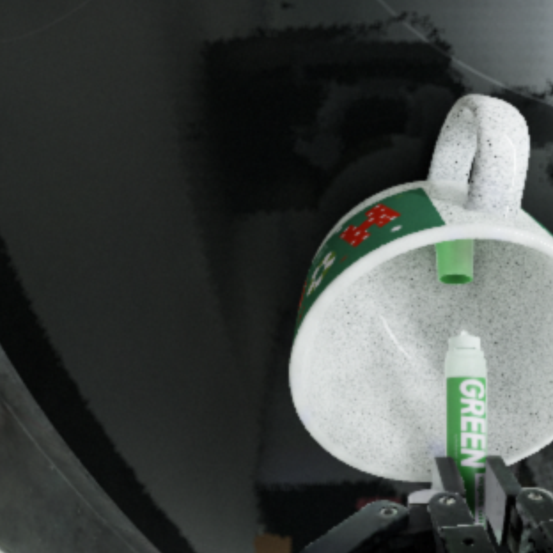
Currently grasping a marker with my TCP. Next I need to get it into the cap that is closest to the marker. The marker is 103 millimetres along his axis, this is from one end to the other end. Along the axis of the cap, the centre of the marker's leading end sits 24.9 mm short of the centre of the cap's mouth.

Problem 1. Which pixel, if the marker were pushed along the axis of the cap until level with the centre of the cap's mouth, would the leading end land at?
[463, 276]
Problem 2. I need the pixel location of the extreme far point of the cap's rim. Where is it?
[455, 284]
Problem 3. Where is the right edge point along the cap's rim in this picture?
[471, 279]
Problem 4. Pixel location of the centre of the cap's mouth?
[455, 279]
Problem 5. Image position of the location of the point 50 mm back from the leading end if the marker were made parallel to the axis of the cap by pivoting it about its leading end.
[463, 447]
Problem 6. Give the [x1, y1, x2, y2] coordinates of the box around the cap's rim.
[439, 274, 471, 284]
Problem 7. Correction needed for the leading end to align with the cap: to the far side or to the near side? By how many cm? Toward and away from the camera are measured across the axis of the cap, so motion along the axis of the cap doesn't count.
Unclear from this view: somewhere between 0.5 cm to the near side and 0.6 cm to the far side. A closer look or another angle would help.
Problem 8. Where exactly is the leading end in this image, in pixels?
[464, 330]
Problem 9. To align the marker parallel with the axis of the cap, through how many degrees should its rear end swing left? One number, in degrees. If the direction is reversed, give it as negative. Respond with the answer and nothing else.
1.4
